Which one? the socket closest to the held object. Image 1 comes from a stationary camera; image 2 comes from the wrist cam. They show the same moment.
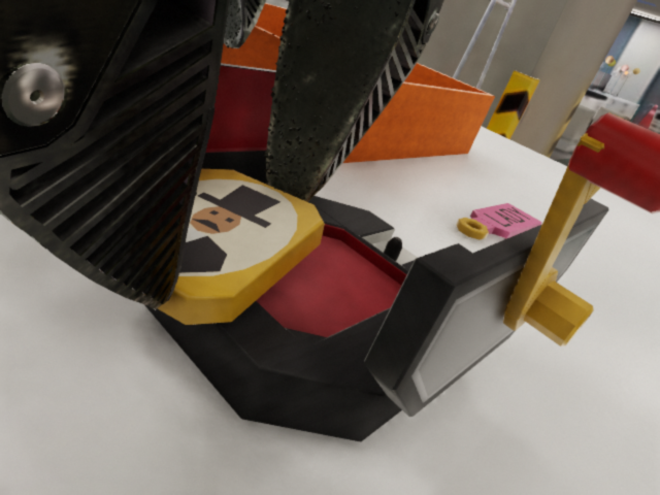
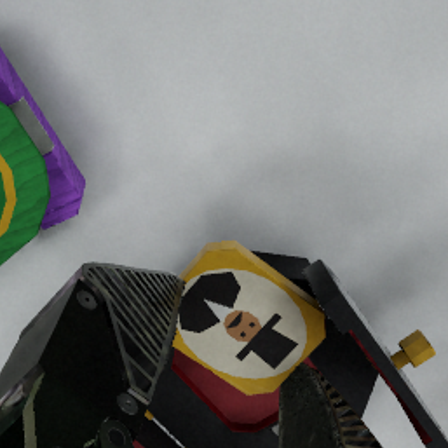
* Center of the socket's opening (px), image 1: (321,267)
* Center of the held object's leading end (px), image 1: (213,245)
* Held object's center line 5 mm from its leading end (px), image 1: (214,227)
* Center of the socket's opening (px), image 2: (250,374)
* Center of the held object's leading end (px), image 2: (240,314)
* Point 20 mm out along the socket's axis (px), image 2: (256,417)
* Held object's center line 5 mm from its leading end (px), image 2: (241,322)
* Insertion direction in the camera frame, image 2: [-0.12, -0.46, 0.88]
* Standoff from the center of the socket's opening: 4.3 mm
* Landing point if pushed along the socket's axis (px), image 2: (239,306)
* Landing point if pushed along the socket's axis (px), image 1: (210,260)

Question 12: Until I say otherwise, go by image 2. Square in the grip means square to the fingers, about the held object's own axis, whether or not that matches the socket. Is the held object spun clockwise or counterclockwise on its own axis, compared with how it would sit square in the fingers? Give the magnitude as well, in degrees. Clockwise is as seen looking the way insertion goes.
Counterclockwise, 1 degree

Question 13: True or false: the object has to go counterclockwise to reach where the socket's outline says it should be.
False.

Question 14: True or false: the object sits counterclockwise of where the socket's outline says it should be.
True.

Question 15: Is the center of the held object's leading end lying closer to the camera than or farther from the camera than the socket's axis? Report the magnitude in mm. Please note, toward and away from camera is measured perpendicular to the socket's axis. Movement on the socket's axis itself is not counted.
Closer, 29.4 mm

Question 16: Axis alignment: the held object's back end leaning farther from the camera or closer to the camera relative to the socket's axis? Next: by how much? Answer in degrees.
Closer, 8 degrees

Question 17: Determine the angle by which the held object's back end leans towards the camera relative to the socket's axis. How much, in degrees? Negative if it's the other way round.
8

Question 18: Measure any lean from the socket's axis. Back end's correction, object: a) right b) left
a

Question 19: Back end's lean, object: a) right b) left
b
